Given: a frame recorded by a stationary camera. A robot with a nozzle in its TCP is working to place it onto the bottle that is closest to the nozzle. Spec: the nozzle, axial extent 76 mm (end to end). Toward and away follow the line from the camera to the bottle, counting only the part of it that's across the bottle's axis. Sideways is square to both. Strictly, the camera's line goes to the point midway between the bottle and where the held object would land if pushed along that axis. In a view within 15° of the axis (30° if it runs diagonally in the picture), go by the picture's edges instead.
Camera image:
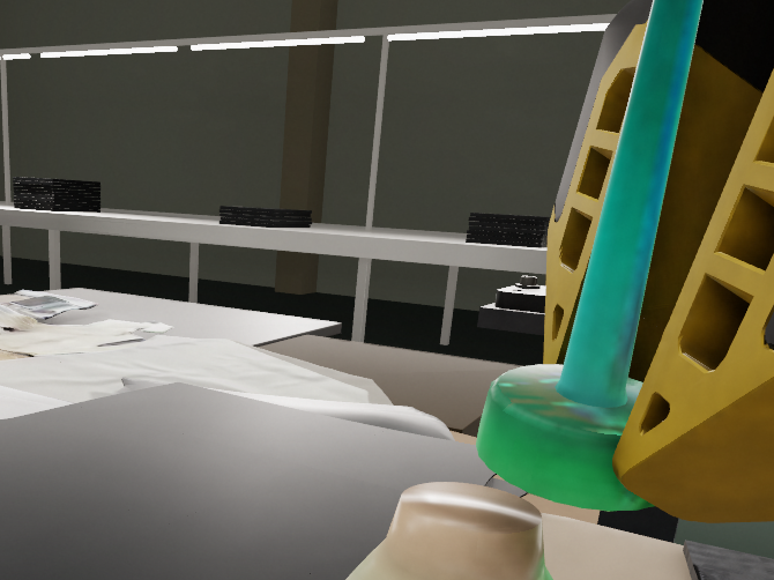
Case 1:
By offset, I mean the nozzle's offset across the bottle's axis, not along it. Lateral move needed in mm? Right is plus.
-15.3 mm
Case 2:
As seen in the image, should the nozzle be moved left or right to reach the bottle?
Left
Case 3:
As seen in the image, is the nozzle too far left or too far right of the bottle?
Too far right
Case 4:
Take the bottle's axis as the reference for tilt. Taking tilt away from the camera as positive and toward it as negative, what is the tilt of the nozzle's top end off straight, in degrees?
-9°
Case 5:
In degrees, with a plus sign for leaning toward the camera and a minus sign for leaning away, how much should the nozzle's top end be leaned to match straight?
-9°
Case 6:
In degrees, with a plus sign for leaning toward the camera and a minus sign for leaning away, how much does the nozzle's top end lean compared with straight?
+9°
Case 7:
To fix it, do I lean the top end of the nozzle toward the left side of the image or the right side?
Left side
